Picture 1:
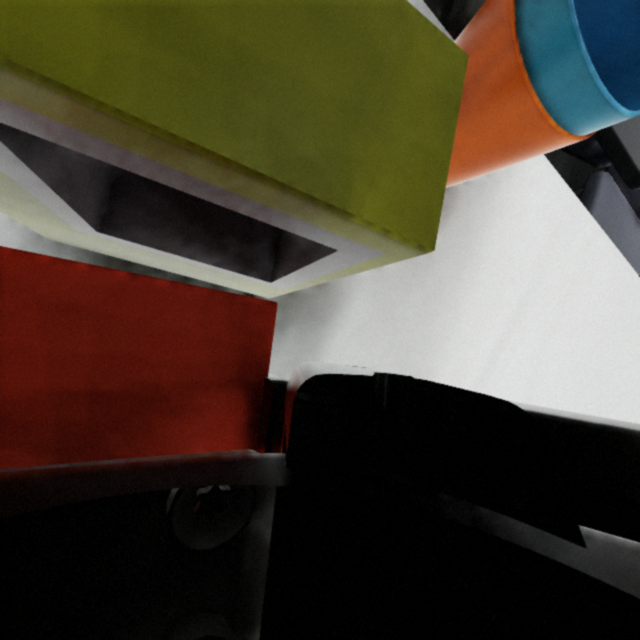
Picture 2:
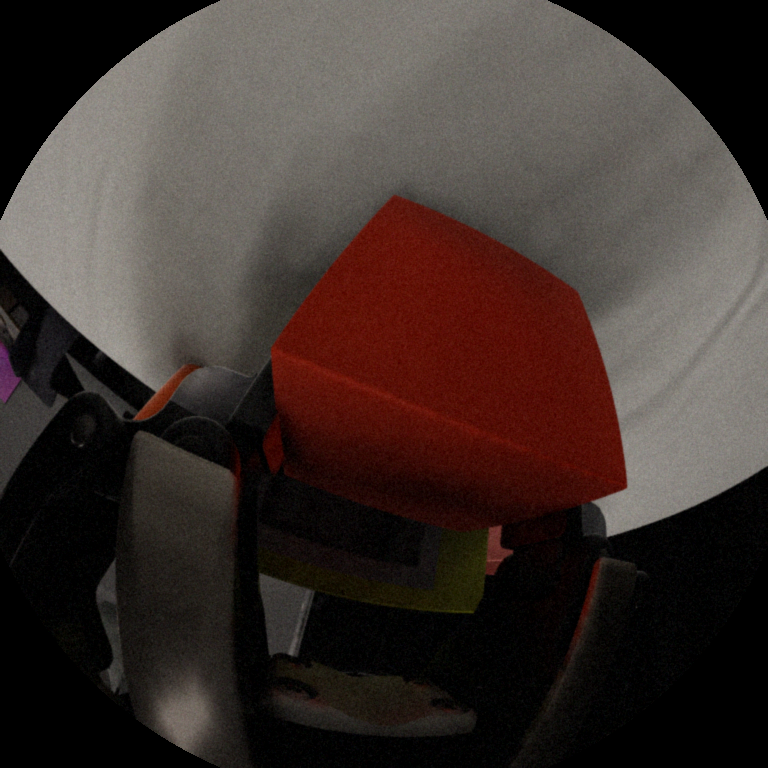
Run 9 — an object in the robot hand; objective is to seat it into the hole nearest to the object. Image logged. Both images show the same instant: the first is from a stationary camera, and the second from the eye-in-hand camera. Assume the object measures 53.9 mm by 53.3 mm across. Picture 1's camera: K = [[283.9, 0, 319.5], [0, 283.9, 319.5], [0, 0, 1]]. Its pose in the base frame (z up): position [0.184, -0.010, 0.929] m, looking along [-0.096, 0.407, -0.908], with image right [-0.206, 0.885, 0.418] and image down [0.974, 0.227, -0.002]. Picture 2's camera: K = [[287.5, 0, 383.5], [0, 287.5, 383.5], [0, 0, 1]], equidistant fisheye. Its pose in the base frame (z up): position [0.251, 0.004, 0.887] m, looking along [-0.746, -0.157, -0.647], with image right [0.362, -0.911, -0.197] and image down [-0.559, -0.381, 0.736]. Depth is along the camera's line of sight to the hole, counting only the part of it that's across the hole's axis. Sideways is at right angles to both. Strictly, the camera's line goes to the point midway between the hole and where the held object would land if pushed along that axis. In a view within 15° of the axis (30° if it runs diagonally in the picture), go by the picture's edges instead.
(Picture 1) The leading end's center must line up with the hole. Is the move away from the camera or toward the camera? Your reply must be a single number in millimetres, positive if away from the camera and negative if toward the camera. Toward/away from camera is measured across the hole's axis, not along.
-12.3
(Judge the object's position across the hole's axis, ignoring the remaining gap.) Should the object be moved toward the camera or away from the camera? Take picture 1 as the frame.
toward the camera
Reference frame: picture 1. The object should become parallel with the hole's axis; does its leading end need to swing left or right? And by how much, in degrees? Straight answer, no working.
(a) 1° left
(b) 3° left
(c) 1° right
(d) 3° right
d
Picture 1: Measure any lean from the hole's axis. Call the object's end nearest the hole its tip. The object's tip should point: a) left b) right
b
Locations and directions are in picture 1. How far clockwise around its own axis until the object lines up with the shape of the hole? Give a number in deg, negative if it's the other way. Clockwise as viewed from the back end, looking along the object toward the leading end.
-2
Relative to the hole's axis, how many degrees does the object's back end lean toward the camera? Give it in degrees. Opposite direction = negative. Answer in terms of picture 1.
6
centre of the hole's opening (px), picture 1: [194, 239]
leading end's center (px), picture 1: [153, 297]
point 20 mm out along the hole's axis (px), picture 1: [174, 316]
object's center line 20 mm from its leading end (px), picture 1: [139, 370]
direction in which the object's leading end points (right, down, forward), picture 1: [0.11, -0.98, 0.15]
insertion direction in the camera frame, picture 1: [0.21, -0.97, 0.10]
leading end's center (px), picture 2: [400, 427]
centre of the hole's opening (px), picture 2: [356, 470]
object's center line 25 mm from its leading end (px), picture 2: [435, 386]
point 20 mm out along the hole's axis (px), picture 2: [377, 447]
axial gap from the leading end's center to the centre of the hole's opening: 16.0 mm
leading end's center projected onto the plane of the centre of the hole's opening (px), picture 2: [382, 447]
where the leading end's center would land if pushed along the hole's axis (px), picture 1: [168, 242]
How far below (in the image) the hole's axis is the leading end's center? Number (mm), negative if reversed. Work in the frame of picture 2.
-10.1
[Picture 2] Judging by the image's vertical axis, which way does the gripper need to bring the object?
Down
